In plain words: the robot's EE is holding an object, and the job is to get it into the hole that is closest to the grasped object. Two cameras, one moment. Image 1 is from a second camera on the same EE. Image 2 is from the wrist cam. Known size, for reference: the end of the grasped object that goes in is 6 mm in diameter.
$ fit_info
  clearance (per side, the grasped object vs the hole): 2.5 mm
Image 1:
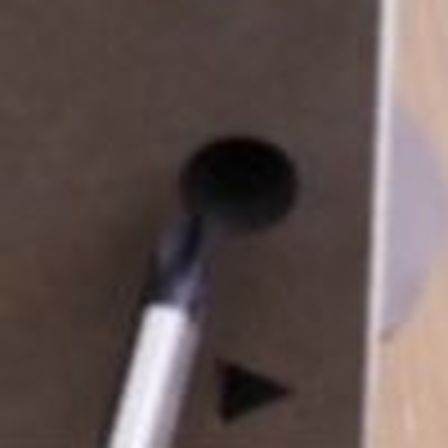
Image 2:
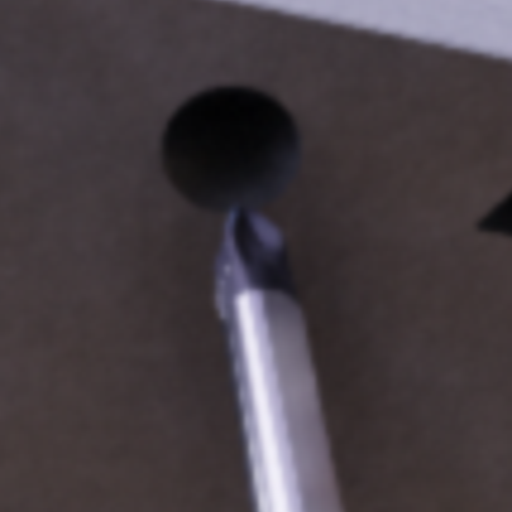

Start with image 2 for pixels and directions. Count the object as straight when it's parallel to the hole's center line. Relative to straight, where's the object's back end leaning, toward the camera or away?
It's leaning away from the camera.
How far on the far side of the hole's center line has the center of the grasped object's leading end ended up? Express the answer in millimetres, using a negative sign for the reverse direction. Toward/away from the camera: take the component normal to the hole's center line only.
4.1
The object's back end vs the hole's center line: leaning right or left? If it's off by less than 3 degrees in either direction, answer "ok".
ok
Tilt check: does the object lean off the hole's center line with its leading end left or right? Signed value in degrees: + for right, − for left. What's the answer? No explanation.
-2
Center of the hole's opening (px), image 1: (237, 186)
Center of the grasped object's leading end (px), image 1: (193, 220)
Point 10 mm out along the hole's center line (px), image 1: (226, 258)
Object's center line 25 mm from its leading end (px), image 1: (138, 423)
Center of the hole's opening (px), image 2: (231, 150)
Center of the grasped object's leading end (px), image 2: (242, 213)
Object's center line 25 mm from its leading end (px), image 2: (278, 416)
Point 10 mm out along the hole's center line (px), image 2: (238, 214)
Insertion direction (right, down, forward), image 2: [-0.15, -0.58, 0.80]
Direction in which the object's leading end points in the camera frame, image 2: [-0.19, -0.66, 0.73]
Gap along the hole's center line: 2.6 mm
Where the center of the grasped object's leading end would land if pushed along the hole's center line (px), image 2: (240, 197)
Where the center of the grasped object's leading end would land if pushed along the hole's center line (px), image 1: (196, 202)
